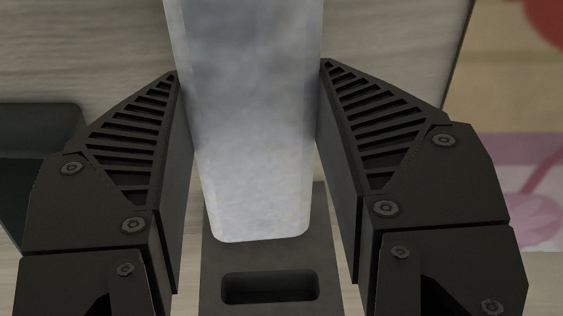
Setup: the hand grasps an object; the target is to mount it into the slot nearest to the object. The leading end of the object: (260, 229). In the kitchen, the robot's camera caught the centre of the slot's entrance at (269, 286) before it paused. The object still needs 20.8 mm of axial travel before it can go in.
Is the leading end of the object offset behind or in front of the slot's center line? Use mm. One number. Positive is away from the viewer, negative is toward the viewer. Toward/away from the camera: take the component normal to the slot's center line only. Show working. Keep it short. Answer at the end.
Leading end at (260, 229), slot at (269, 286)
Gap along the axis ≈ 20.8 mm
Pushed straight in, it lands at (262, 258)
Its miss has a component of 28.6 px away from the viewer
Scale that way ≈ 1.99 px/mm
Offset = 28.6 / 1.99 = 14.4 mm
So: +14.4
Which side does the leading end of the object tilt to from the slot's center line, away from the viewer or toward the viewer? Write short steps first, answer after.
Leading end at (260, 229)
50 mm back along its center line: (253, 149)
If it were straight, that would be at (252, 141)
The difference has a component of 8.3 px toward the viewer
At about 2.06 px/mm, that's 8.3 / 2.06 = 4.0 mm
Its tail end leans asin(4.0 / 50) = 5° that way, so its leading end points away from the viewer
So: Away
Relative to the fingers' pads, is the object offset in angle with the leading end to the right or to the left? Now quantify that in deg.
0°
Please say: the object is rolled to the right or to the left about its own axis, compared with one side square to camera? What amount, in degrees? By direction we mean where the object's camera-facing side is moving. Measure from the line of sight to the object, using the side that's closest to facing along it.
Right, 1°
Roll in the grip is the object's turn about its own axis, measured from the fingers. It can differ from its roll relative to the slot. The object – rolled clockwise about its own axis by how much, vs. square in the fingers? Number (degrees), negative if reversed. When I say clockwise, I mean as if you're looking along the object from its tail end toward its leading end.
-1
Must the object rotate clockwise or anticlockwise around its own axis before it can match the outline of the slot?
Clockwise
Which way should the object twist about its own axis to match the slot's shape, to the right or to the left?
Left
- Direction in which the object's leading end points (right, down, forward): [0.08, 0.60, 0.80]
